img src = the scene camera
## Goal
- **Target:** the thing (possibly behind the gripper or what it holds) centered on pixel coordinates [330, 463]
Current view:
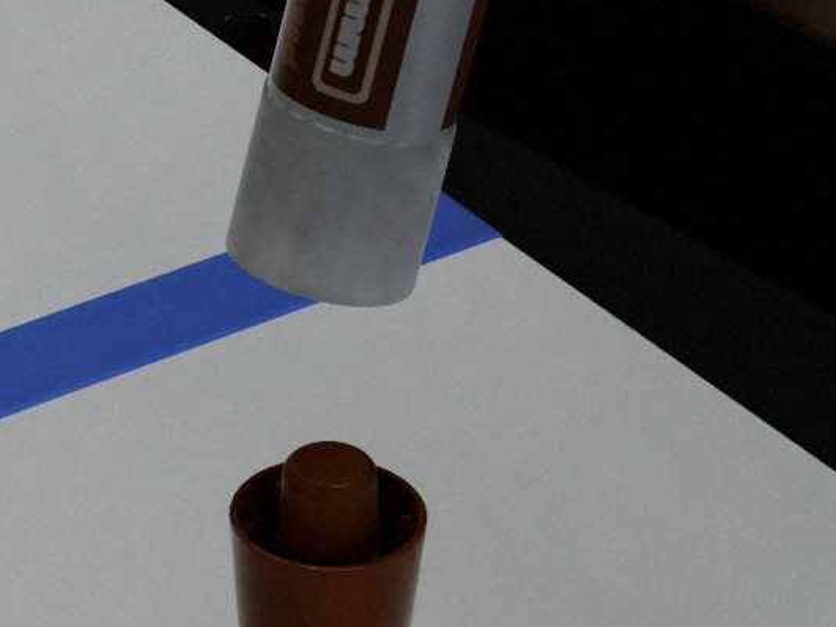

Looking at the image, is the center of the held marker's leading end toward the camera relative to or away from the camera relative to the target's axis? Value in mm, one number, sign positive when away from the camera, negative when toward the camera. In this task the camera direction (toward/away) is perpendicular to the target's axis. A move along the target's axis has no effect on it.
2.6

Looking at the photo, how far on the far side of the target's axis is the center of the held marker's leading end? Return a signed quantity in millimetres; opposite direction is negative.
2.6

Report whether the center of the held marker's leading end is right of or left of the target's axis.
Left

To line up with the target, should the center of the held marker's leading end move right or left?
Right

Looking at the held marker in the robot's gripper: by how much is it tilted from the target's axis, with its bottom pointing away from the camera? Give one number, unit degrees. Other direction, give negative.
-10
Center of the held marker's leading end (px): [319, 266]
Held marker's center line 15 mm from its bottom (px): [357, 116]
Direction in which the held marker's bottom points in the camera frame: [-0.24, 0.88, 0.41]
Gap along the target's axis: 20.0 mm
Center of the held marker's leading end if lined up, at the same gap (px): [336, 282]
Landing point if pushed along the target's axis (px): [314, 446]
